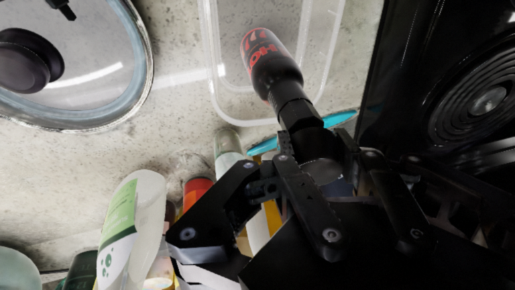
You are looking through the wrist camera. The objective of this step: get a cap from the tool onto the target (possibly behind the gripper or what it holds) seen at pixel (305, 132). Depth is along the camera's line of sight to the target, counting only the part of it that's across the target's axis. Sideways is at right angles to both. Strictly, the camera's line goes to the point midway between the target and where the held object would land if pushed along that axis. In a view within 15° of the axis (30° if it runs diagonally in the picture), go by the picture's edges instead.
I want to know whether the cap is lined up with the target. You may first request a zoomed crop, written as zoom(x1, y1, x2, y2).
zoom(260, 80, 370, 190)
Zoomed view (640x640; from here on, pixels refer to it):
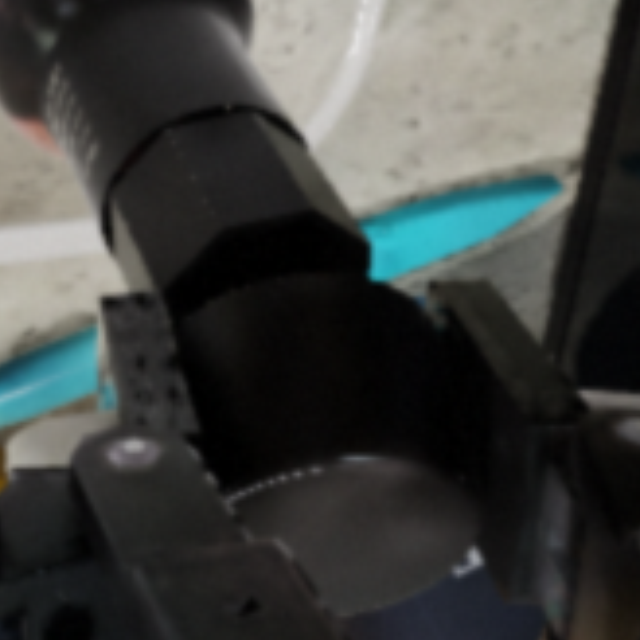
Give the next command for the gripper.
Tilt the cap's rear end 13 degrees to the right, pivoting on its leading end. Shift the cap 1.1 mm to the right and 2.0 mm nearer to the camera. Then guide it straight on.
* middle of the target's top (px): x=265, y=304
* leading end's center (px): x=290, y=368
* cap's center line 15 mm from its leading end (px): x=311, y=470
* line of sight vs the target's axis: 46 degrees
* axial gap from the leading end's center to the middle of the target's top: 9.5 mm
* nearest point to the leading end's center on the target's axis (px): x=293, y=355
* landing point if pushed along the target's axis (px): x=262, y=318
